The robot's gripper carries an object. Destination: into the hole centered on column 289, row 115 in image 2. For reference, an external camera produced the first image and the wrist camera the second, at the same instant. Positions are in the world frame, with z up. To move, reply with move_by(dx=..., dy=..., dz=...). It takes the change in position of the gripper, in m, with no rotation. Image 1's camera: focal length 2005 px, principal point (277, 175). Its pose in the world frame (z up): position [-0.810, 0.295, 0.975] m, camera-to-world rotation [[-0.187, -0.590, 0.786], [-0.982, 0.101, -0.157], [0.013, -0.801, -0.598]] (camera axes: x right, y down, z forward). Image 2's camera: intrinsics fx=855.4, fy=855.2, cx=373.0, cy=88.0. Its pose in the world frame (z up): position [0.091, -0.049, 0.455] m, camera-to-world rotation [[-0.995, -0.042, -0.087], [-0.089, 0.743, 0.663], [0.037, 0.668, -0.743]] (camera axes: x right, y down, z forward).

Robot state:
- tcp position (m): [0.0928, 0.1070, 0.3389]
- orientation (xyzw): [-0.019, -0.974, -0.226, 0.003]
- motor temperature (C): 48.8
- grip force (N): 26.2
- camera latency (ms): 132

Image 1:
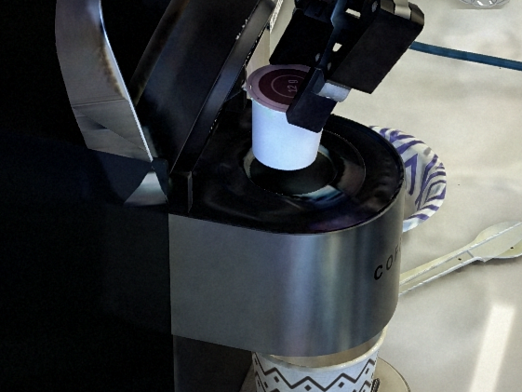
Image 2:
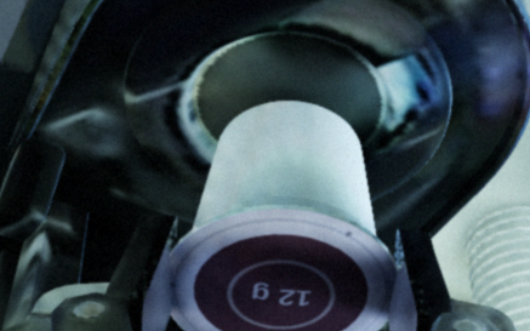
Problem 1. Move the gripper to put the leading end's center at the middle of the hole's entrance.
move_by(dx=0.0006, dy=-0.0044, dz=-0.0102)
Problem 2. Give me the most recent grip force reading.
26.2 N
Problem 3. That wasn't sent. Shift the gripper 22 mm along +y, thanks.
move_by(dx=0.0000, dy=0.0220, dz=0.0000)
